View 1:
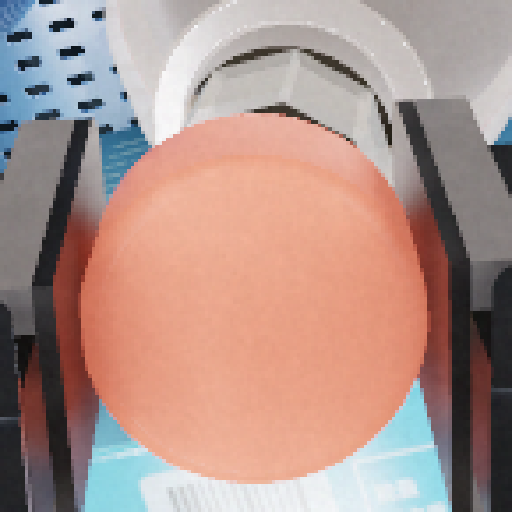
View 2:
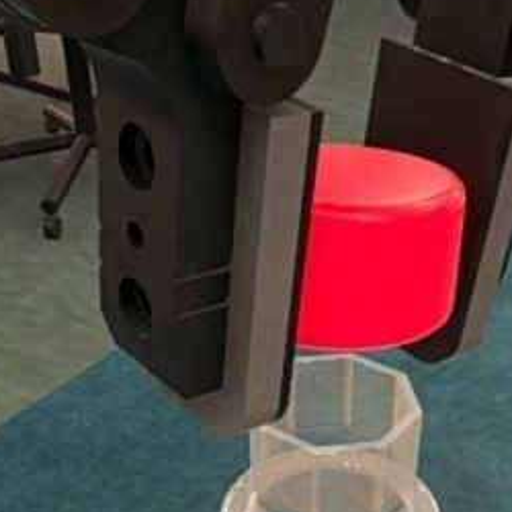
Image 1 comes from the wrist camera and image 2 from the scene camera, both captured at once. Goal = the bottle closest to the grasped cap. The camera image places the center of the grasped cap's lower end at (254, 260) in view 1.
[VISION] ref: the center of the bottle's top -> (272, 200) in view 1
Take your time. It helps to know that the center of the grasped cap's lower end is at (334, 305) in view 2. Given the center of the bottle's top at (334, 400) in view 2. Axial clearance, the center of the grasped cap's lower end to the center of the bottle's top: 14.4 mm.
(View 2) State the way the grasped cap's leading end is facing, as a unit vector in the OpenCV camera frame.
[-0.05, 0.84, 0.54]
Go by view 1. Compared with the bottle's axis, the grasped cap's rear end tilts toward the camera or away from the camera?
Toward
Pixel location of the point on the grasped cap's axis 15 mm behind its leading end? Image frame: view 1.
(253, 323)
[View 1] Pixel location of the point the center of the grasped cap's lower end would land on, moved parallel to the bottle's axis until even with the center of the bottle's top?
(271, 198)
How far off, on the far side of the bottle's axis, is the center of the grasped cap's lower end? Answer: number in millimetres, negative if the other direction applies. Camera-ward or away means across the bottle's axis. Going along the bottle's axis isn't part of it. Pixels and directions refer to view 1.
-0.2
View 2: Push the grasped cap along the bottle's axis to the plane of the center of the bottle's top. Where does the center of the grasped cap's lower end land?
(332, 399)
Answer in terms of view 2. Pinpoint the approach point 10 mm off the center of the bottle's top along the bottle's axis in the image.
(335, 336)
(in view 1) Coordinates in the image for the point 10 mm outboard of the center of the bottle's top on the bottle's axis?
(261, 242)
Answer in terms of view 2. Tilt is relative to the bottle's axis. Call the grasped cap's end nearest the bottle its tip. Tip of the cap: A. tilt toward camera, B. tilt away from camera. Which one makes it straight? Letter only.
B
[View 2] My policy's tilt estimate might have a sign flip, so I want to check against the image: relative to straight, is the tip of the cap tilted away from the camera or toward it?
The tip is tilted toward the camera.
